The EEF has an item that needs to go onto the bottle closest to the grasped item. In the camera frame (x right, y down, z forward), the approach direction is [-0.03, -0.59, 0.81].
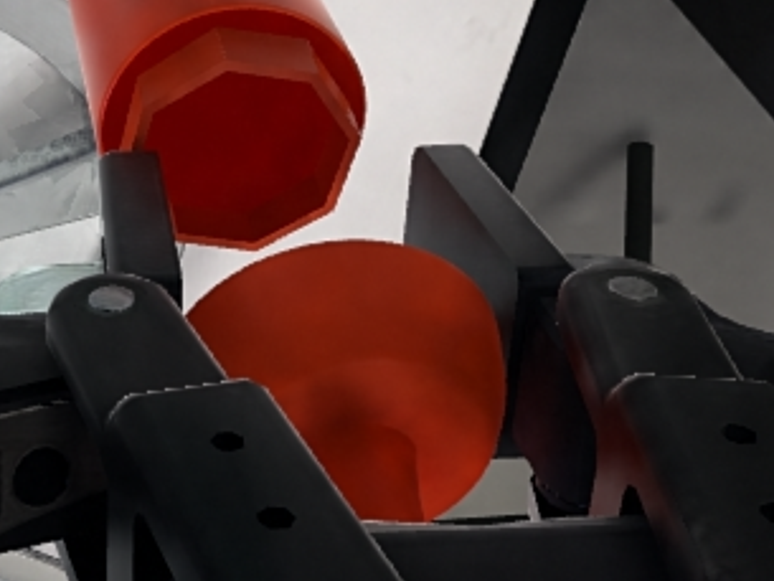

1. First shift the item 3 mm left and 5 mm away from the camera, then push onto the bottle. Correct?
Not yet. That move goes the wrong way. Move the item 3 mm left and 5 mm toward the camera. Then push it straight on.
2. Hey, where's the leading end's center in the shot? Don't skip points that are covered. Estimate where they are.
(326, 366)
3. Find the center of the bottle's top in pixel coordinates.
(240, 161)
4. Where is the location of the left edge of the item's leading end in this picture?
(163, 404)
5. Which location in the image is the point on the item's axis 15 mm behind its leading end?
(357, 477)
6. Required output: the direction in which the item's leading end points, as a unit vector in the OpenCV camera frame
[-0.03, -0.60, 0.80]
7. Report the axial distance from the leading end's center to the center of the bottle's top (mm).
32 mm
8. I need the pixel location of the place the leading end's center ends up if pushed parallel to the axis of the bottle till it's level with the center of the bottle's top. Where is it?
(275, 183)
